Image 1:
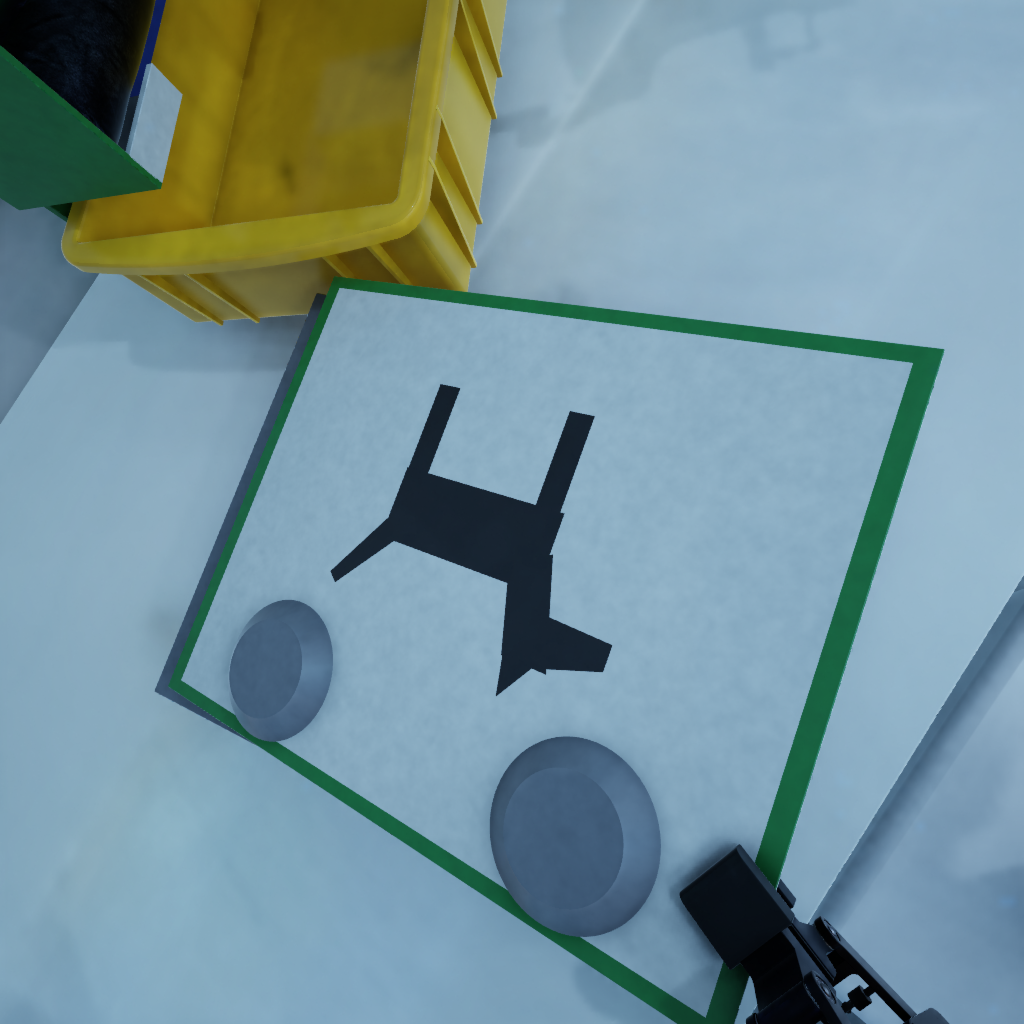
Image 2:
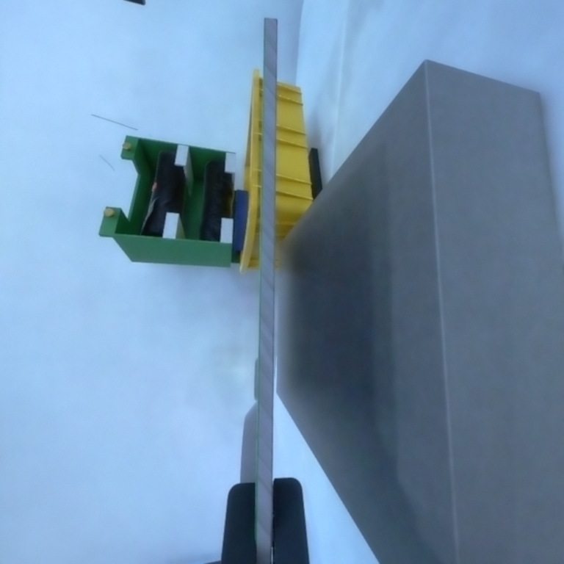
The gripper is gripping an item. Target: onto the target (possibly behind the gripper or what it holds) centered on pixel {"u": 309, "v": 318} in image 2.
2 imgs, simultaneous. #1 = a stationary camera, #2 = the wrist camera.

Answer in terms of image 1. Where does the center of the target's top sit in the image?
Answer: (476, 569)

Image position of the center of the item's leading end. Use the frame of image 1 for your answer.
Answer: (478, 556)

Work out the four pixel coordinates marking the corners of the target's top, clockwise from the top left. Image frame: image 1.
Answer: (315, 290), (898, 410), (722, 997), (151, 692)

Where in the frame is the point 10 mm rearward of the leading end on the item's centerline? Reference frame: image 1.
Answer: (463, 550)

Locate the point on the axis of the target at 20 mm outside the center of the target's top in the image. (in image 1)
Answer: (456, 561)

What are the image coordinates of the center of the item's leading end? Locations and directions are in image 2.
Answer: (268, 313)

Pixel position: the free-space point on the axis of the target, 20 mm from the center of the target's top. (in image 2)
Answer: (284, 318)

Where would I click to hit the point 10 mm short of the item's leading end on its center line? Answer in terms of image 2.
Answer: (254, 312)

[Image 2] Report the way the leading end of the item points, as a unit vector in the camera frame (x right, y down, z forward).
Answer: [1.00, 0.01, 0.07]

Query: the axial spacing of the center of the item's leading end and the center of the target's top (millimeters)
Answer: 35.7 mm

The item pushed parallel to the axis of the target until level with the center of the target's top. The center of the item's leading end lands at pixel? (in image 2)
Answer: (315, 313)

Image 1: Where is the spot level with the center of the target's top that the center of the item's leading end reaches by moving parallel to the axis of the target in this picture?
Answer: (512, 571)

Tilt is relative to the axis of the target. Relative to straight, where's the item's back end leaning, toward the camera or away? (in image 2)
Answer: It's leaning away from the camera.

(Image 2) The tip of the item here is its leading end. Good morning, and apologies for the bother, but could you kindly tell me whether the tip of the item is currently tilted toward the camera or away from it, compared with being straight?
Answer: Toward

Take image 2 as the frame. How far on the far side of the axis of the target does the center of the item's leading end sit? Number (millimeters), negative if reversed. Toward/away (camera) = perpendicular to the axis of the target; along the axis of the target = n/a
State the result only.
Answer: -14.2

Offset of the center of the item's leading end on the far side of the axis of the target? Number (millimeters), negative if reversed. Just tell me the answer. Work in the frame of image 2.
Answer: -14.2

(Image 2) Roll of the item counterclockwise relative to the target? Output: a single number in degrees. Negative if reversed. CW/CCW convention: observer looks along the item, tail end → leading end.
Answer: -1

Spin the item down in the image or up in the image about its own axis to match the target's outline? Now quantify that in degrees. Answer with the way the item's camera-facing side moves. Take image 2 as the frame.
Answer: Up, 1°
